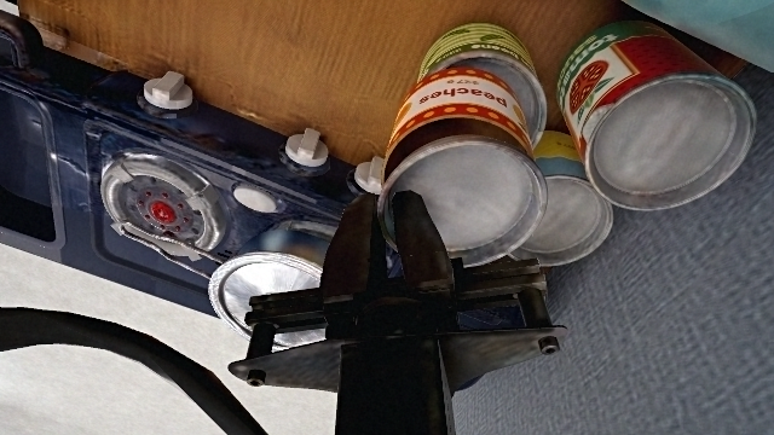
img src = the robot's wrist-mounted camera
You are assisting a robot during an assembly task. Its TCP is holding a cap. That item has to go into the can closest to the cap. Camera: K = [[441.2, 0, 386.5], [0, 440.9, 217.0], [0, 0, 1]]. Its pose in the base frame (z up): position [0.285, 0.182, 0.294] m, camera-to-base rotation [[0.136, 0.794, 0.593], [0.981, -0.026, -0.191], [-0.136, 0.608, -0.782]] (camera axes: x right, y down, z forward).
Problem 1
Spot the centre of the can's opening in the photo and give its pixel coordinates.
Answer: x=457, y=185
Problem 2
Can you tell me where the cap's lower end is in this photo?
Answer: x=458, y=198
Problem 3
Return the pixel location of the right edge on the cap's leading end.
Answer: x=532, y=191
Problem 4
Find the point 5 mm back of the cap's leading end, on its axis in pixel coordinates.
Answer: x=460, y=205
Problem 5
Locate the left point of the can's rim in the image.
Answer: x=383, y=184
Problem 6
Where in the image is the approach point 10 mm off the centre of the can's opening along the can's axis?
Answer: x=456, y=198
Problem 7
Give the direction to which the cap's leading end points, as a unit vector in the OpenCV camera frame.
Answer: [-0.04, -0.66, 0.75]
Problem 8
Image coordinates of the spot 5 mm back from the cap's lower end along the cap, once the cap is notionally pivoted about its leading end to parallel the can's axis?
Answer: x=458, y=205
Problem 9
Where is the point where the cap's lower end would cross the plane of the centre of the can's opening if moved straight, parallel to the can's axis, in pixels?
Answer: x=458, y=185
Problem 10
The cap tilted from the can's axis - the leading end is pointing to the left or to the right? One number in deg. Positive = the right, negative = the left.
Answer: -9.5
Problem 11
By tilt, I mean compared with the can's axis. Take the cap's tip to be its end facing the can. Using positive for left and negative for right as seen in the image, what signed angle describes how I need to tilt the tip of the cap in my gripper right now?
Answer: -9.5°
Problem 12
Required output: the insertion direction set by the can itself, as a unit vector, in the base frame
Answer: [0.00, 0.00, -1.00]
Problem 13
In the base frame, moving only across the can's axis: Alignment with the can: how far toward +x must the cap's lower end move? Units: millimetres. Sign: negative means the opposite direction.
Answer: 0
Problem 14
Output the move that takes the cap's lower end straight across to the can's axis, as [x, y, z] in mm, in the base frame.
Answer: [-0.2, -0.6, 0.0]
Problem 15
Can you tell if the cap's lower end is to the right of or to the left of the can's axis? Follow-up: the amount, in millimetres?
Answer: right, 1 mm
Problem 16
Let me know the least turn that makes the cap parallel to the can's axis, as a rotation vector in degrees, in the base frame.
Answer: [9, -5, 0]
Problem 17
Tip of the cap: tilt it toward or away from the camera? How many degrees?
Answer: Away, 4.6°
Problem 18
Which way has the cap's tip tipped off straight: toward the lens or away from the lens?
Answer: Toward the lens, by 4.6°.
